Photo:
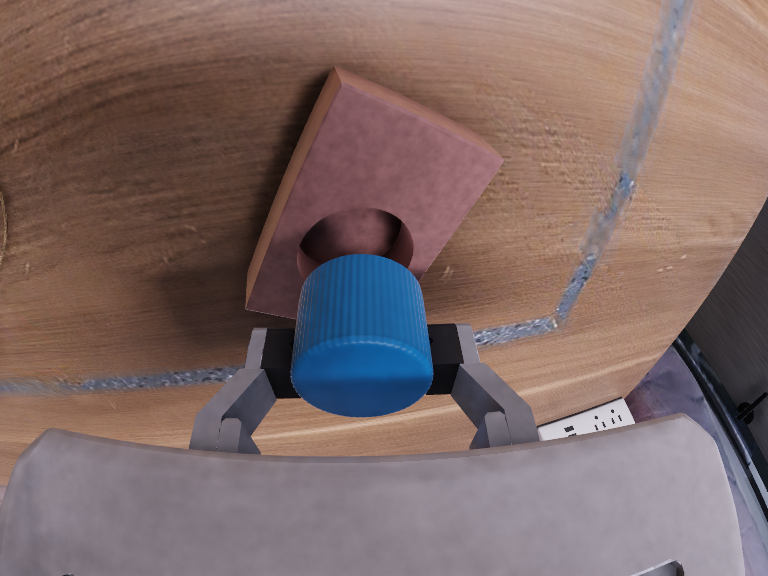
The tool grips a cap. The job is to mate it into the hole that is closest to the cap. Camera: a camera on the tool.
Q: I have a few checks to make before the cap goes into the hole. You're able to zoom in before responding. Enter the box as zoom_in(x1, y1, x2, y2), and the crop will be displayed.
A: zoom_in(200, 130, 520, 450)
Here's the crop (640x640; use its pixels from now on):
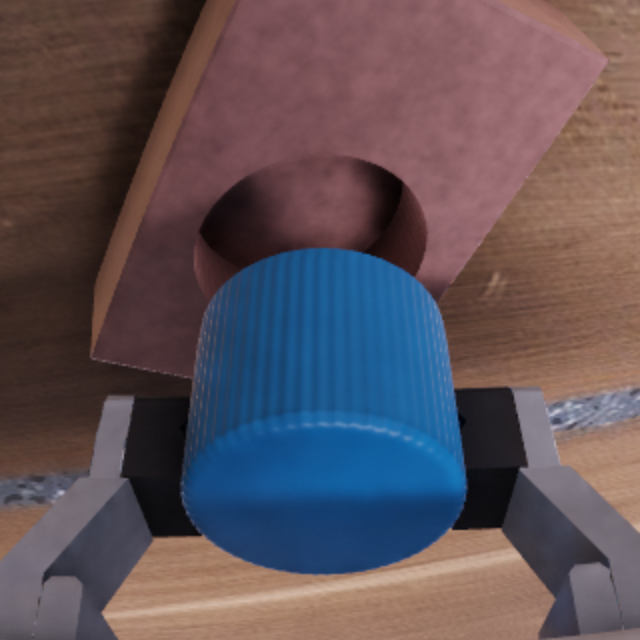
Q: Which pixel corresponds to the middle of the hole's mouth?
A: (312, 254)
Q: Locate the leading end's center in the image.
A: (322, 344)
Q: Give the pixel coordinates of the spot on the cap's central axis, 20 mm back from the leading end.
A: (323, 437)
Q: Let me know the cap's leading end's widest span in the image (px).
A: 244
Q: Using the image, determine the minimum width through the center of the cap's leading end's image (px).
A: 174
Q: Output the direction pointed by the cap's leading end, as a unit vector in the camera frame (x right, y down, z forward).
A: [-0.05, -0.68, 0.73]
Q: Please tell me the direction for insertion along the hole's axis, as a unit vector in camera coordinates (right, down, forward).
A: [-0.21, -0.69, 0.69]
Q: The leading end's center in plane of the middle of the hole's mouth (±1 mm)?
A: No
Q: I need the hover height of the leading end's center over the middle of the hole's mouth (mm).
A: 26.3
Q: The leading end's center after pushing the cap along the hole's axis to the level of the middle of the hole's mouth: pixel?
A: (300, 247)
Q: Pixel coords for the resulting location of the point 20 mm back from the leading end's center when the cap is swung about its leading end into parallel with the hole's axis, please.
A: (344, 438)
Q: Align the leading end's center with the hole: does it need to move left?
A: No
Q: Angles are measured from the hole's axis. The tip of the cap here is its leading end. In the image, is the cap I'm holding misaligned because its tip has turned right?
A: Yes
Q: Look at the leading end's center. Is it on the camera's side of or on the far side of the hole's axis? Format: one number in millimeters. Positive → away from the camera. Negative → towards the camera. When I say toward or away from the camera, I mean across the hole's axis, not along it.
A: -2.6
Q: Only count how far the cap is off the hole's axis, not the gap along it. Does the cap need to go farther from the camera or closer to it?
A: Farther from the camera, by 2.6 mm.
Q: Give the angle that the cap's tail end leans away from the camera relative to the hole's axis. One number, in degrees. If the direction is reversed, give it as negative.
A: -3.3
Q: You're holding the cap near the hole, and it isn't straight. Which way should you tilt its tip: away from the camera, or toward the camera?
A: toward
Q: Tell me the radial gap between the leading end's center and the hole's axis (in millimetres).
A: 3.3
